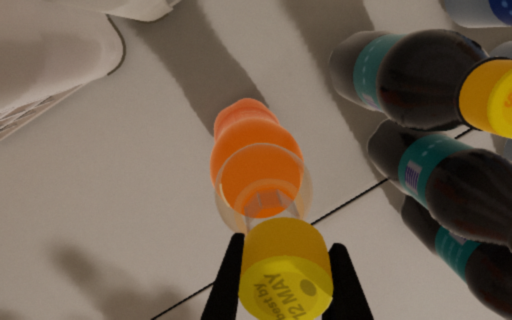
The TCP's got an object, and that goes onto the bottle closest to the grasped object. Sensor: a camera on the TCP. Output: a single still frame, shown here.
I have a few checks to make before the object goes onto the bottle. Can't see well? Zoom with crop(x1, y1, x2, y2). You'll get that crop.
crop(190, 140, 360, 310)
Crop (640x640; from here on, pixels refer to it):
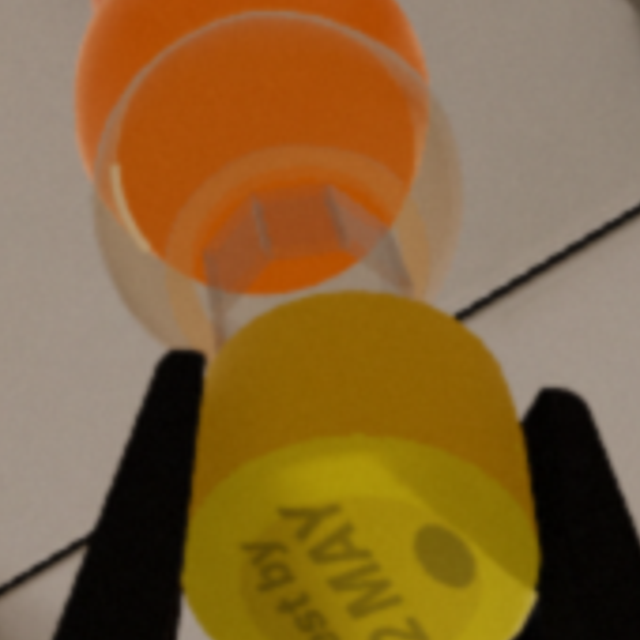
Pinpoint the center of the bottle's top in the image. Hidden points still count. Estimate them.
[316, 336]
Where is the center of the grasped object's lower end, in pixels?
[353, 419]
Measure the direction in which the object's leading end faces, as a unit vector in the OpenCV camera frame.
[0.04, -0.45, 0.89]
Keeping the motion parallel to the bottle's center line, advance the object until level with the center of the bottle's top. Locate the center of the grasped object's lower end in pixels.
[314, 288]
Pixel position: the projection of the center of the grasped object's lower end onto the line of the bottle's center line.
[355, 474]
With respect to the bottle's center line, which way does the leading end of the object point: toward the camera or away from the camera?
toward
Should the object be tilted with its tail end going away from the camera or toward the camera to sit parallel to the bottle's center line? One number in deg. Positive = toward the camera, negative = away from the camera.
7
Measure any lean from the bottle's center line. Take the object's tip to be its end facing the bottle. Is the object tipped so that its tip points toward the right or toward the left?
Its tip points toward the right.
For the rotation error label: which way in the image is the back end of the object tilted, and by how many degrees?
Left, 10°
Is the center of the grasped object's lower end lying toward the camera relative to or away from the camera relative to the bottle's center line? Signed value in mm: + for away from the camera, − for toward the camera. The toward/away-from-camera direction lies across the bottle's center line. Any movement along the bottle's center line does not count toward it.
-5.4
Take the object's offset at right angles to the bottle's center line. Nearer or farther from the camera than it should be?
nearer
